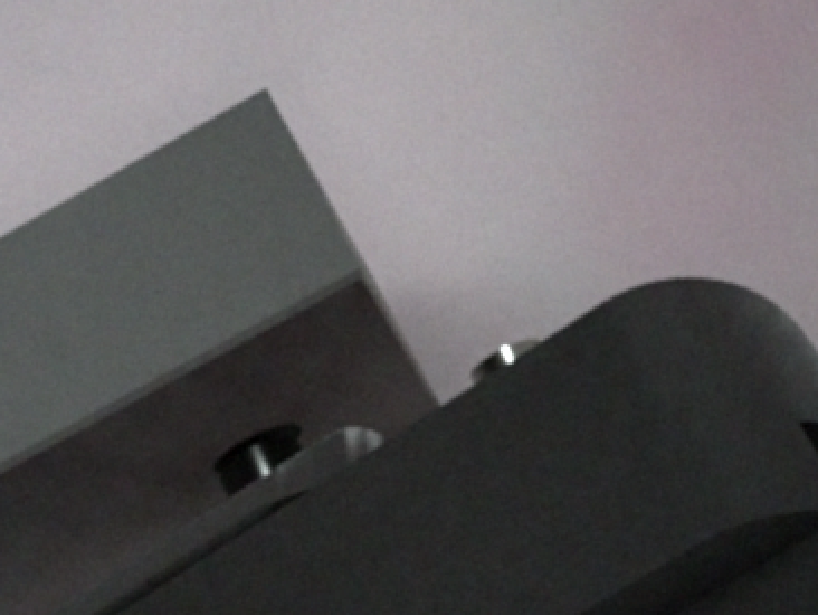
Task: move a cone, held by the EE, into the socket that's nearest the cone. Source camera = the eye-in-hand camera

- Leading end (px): (259, 460)
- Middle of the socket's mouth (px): (257, 449)
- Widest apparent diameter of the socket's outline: 97 px
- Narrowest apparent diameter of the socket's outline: 30 px
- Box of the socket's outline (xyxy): [213, 423, 302, 474]
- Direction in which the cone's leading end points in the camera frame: [-0.40, -0.82, 0.41]
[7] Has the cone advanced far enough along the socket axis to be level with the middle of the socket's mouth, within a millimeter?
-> Yes
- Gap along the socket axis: 0 mm
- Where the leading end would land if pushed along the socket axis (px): (256, 455)
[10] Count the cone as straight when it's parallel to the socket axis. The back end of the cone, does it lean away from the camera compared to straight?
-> No
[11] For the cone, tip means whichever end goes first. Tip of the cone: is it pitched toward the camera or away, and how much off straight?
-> Away, 6°
